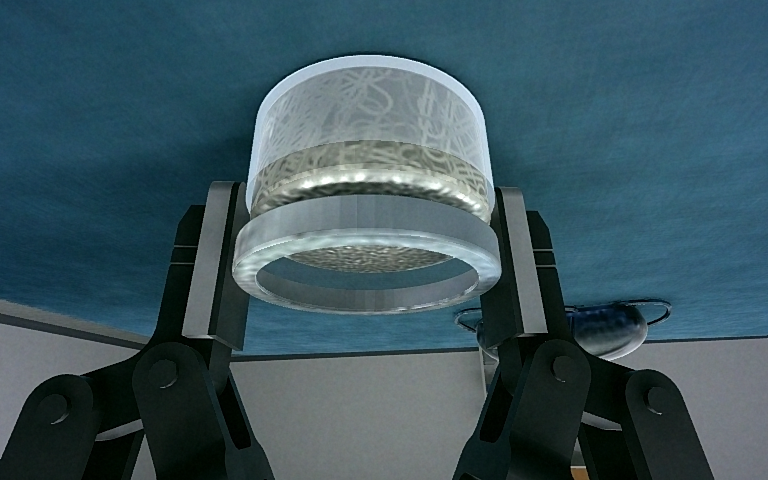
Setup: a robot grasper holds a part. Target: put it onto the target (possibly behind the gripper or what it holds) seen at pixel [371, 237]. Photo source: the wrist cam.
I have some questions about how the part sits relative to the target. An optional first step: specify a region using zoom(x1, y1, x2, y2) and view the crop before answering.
zoom(160, 0, 590, 430)
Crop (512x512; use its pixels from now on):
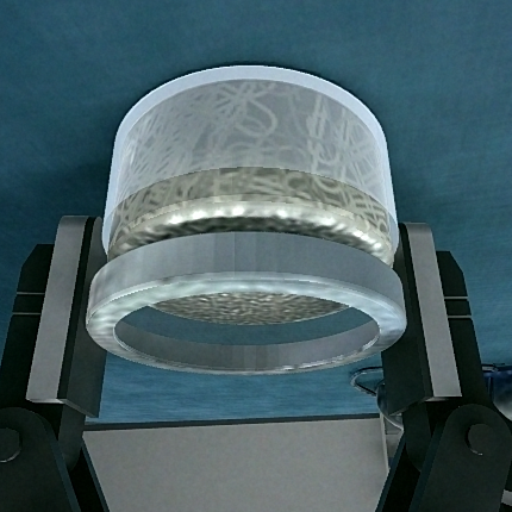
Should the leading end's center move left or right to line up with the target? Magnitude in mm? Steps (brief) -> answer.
Leading end at (248, 304), target at (251, 282)
Gap along the axis ≈ 2.9 mm
Pushed straight on, it lands at (248, 292)
Its miss has a component of 3.6 px left
Scale that way ≈ 4.85 px/mm
Offset = 3.6 / 4.85 = 0.7 mm
Final answer: right, 0.7 mm
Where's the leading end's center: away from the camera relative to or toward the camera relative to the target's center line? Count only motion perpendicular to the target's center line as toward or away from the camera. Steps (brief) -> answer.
Leading end at (248, 304), target at (251, 282)
Gap along the axis ≈ 2.9 mm
Pushed straight on, it lands at (248, 292)
Its miss has a component of 9.8 px away from the camera
Scale that way ≈ 1.92 px/mm
Offset = 9.8 / 1.92 = 5.1 mm
Final answer: away
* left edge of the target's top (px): (110, 282)
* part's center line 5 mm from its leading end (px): (248, 327)
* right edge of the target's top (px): (390, 282)
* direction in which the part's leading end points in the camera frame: [-0.02, -0.92, 0.39]
